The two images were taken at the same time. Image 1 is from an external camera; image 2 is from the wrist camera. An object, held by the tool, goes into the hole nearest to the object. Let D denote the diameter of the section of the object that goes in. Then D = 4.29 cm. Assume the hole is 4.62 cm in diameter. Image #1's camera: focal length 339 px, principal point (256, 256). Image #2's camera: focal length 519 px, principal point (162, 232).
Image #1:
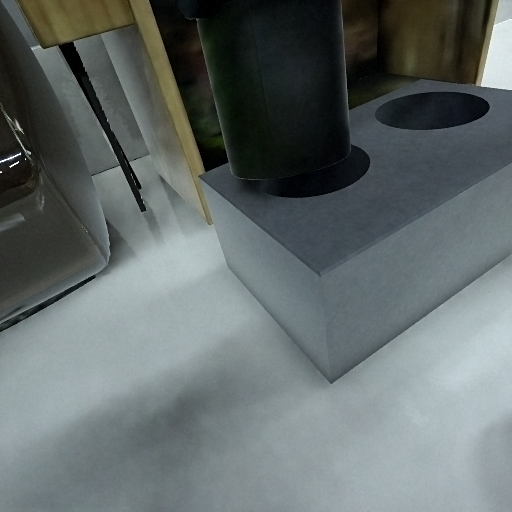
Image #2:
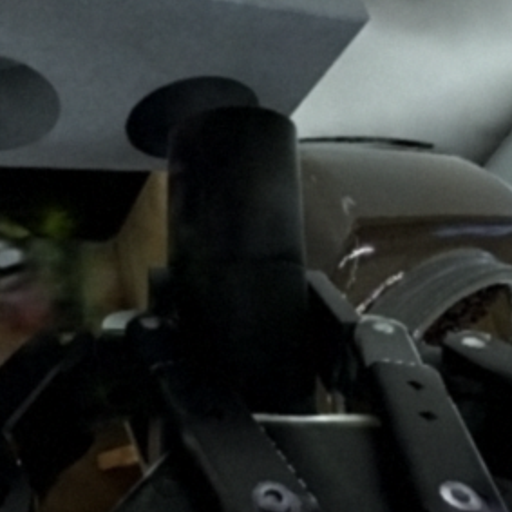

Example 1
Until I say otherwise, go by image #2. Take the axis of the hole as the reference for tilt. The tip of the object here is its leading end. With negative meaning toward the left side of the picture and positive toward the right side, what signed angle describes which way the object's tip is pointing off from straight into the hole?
+10°
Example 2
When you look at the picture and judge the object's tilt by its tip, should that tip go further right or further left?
The tip should go further left.
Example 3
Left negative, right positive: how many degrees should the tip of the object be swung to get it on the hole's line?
-10°
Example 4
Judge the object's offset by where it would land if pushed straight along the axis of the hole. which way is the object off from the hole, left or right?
right
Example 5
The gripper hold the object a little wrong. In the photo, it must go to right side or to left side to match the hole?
Left side
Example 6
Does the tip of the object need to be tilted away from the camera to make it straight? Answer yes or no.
yes
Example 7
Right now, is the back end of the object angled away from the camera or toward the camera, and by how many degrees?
Away from the camera, 7 degrees
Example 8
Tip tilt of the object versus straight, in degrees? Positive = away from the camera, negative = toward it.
-7°
